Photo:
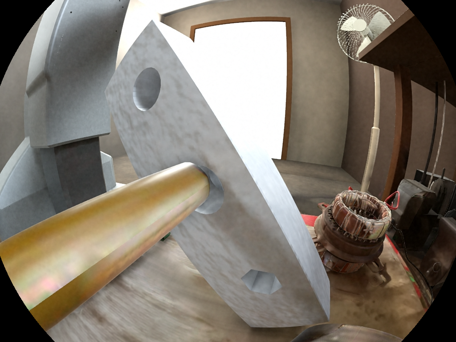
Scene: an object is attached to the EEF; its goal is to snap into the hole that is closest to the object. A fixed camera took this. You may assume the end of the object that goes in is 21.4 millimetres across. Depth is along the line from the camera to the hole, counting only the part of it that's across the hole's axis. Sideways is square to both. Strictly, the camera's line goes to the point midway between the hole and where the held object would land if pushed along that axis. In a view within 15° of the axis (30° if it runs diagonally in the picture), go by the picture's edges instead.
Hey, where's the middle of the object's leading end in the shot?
(194, 182)
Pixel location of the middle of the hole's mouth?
(199, 190)
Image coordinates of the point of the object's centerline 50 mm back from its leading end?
(98, 237)
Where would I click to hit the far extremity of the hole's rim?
(183, 199)
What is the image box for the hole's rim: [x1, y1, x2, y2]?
[179, 164, 224, 214]
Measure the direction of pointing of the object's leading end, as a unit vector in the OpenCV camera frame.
[0.40, -0.27, 0.88]
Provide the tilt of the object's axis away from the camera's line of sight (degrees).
41 degrees
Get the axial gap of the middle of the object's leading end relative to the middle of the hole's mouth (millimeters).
2.3 mm
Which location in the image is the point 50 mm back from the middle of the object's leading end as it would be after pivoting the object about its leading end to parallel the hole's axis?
(97, 236)
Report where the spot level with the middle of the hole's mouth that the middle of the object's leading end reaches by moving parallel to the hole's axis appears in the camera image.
(196, 180)
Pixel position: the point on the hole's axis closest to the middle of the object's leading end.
(197, 192)
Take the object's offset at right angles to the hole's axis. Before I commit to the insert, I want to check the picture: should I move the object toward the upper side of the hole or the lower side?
Move it toward the lower side in the picture.
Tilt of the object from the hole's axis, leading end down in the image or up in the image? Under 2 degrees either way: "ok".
ok
